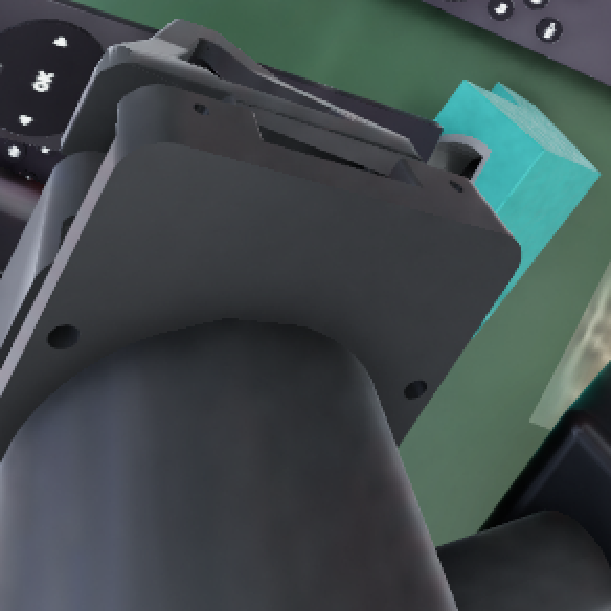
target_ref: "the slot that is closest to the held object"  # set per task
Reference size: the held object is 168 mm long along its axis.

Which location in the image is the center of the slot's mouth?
[428, 192]

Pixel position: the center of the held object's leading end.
[405, 168]

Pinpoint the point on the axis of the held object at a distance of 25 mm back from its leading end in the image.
[347, 151]

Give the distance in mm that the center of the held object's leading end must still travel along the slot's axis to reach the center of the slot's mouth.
9 mm

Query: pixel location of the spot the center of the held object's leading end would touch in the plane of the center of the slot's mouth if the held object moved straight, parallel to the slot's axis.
[421, 172]

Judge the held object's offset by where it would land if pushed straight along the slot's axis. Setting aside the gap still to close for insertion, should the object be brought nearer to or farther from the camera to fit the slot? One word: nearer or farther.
nearer

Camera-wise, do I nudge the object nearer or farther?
nearer

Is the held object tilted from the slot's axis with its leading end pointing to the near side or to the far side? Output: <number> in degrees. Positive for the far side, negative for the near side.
-15.6

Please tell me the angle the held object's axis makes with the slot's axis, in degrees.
15.6
